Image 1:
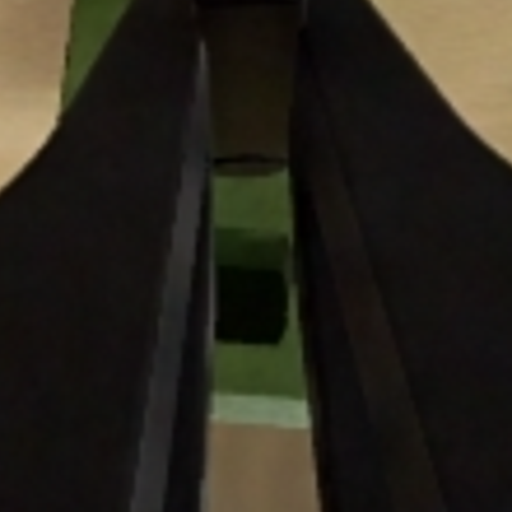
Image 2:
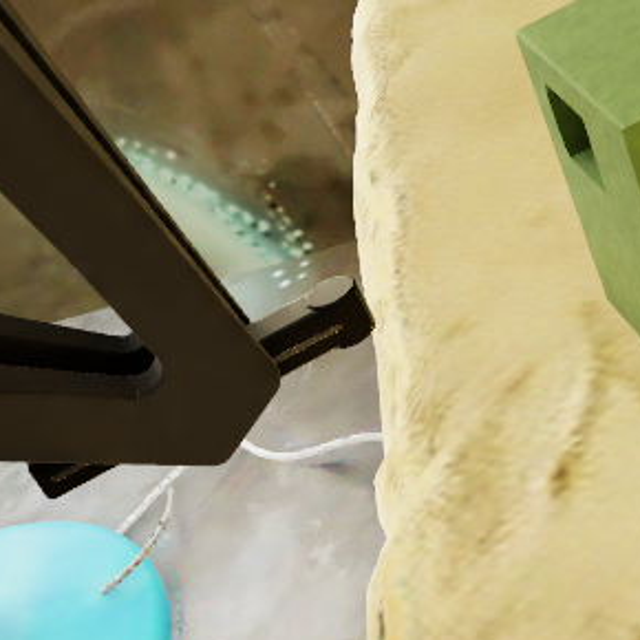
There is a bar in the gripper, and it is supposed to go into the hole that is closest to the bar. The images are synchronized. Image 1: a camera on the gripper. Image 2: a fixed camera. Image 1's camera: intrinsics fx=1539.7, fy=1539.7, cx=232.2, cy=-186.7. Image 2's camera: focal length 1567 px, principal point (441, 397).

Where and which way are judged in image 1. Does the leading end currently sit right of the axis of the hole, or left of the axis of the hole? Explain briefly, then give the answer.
Leading end at (252, 139), hole at (231, 283)
Gap along the axis ≈ 32.0 mm
Pushed straight in, it lands at (252, 208)
Its miss has a component of 21.9 px right
Scale that way ≈ 9.61 px/mm
Offset = 21.9 / 9.61 = 2.3 mm
Answer: Right

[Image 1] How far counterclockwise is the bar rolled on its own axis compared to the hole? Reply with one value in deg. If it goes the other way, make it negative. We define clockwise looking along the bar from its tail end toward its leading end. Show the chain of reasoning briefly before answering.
Across its leading end, its midline runs from (212, 140) to (292, 138)
Matched to the hole, that would run from (212, 136) to (292, 142)
So it's rolled about 6° counterclockwise
Answer: 6

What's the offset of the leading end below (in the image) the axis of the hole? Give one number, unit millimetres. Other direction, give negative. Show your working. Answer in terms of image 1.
Leading end at (252, 139), hole at (231, 283)
Gap along the axis ≈ 32.0 mm
Pushed straight in, it lands at (252, 208)
Its miss has a component of 75.6 px up in the image
Scale that way ≈ 9.86 px/mm
Offset = 75.6 / 9.86 = 7.7 mm
Answer: -7.7
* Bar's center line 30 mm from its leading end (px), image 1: (249, 36)
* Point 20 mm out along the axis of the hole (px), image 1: (228, 253)
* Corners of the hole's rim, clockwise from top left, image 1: (177, 222), (294, 231), (287, 347), (166, 337)
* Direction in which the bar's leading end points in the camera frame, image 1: [0.02, 0.43, 0.90]
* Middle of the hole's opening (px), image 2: (574, 137)
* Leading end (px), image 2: (364, 297)
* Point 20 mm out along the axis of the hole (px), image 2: (432, 211)
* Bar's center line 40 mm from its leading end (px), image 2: (82, 448)
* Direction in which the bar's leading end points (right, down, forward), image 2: [0.88, -0.48, 0.07]
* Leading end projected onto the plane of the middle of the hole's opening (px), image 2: (586, 182)

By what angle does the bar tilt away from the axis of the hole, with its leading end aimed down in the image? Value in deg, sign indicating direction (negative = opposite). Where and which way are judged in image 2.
-1
